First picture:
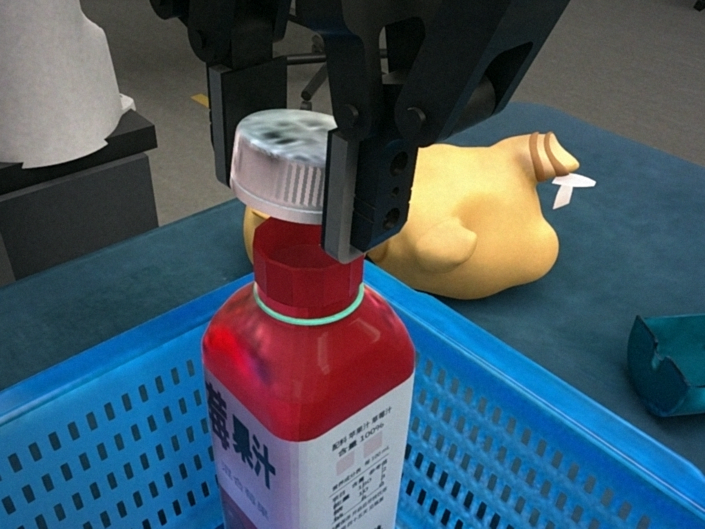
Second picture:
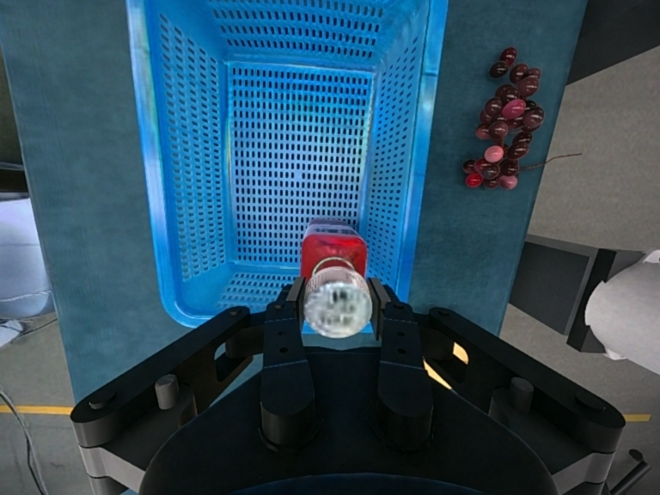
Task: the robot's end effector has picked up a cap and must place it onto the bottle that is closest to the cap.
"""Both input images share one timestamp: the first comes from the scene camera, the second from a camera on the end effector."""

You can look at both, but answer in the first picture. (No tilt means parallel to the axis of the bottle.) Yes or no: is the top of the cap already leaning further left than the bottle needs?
no

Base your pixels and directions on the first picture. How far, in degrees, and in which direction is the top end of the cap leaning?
8° to the right

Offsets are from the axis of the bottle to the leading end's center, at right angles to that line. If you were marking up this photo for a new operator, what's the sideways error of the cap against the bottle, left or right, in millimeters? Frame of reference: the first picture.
Left, 2 mm

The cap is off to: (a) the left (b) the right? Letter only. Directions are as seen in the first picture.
a

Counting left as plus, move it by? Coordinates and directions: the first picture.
-2 mm

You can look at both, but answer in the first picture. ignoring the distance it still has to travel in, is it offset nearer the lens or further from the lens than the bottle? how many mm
nearer the lens, 3 mm

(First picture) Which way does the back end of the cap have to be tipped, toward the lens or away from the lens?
Toward the lens
